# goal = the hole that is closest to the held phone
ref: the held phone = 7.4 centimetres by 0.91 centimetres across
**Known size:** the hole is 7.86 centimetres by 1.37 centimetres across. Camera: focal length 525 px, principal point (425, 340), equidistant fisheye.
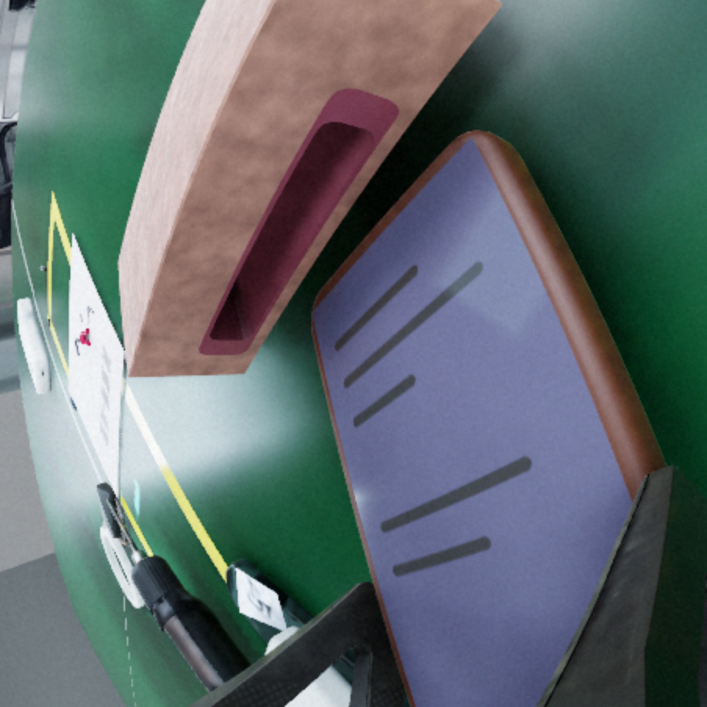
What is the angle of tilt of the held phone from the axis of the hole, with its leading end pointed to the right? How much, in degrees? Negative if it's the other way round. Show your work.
Leading end at (389, 224)
50 mm back along its center line: (451, 420)
If it were straight, that would be at (475, 410)
The difference has a component of 25.6 px to the left
At about 5.04 px/mm, that's 25.6 / 5.04 = 5.1 mm
Its back end leans asin(5.1 / 50) = 6° that way, so its leading end points to the right
Answer: 6
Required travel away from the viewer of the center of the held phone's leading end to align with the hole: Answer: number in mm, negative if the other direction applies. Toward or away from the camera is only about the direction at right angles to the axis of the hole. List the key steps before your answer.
Leading end at (389, 224), hole at (276, 251)
Gap along the axis ≈ 6.2 mm
Pushed straight in, it lands at (380, 206)
Its miss has a component of 4.0 px toward the viewer
Scale that way ≈ 2.58 px/mm
Offset = 4.0 / 2.58 = 1.6 mm
Answer: 1.6
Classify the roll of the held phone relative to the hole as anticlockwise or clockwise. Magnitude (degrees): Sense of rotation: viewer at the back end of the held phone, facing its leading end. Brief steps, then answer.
Across its leading end, its midline runs from (324, 297) to (476, 131)
Matched to the hole, that would run from (327, 297) to (473, 130)
So it's rolled about 1° clockwise
Answer: Clockwise, 1 degree
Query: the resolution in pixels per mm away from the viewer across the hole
2.6
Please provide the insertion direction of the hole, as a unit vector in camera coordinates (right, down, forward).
[-0.37, -0.83, 0.41]
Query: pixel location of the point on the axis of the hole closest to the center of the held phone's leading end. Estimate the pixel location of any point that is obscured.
(281, 270)
